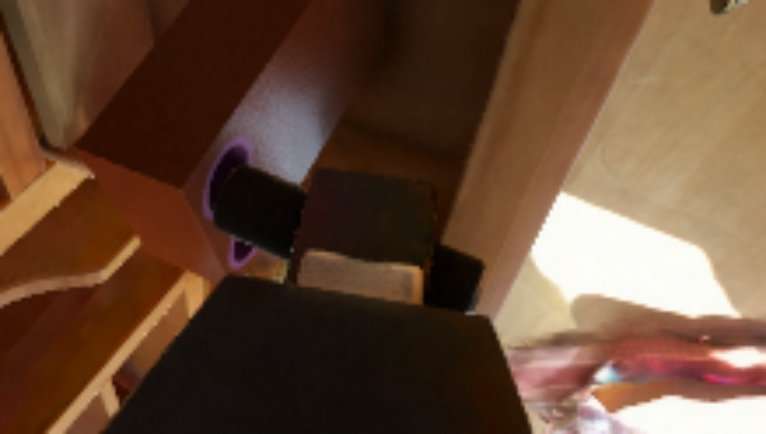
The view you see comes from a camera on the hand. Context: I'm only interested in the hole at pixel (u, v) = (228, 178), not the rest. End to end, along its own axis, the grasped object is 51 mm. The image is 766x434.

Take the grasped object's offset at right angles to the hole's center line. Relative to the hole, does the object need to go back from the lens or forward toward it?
Back from the lens, 8.3 mm.
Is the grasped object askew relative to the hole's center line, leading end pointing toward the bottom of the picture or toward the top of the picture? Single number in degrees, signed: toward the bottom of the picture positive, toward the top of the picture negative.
-1
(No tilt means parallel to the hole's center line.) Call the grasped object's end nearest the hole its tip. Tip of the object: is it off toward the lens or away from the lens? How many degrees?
Toward the lens, 5°
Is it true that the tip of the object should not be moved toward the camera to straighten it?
Yes
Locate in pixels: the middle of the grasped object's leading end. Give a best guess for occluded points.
(228, 195)
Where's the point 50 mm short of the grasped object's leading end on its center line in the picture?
(477, 294)
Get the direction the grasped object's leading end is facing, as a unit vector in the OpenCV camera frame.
[-0.87, -0.36, 0.34]
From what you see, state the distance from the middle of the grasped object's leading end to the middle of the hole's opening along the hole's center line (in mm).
5.6 mm
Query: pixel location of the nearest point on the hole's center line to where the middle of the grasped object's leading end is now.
(250, 186)
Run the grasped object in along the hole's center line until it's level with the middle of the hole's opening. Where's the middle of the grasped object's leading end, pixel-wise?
(205, 186)
